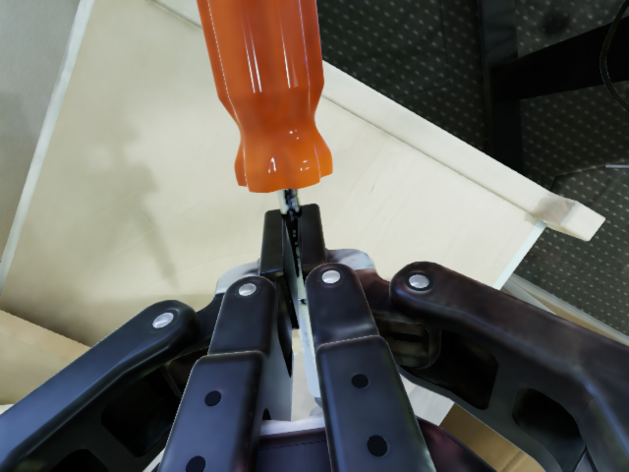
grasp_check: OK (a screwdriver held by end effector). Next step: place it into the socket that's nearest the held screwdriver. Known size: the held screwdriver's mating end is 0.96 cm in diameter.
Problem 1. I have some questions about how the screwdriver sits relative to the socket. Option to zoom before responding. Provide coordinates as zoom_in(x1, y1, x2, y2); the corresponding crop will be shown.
zoom_in(270, 370, 370, 470)
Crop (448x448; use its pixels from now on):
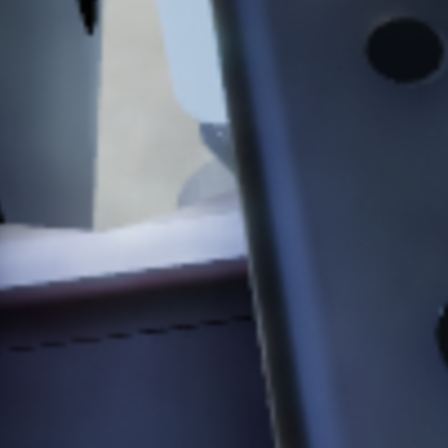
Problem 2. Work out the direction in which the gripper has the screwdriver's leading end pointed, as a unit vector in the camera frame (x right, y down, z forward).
[0.12, 0.89, 0.43]
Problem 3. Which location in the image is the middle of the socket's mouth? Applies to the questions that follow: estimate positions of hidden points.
(245, 201)
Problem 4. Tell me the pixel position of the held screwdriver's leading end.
(239, 174)
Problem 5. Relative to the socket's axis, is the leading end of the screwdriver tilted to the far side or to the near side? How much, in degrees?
far side, 10°
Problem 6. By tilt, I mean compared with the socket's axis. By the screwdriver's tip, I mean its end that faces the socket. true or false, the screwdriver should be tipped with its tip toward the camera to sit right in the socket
true
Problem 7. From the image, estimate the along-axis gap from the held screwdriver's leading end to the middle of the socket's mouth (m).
0.0042 m
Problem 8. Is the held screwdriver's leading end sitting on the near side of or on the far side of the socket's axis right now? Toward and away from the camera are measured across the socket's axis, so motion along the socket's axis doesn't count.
near side
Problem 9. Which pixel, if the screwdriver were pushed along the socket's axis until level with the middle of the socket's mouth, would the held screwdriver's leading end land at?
(245, 209)
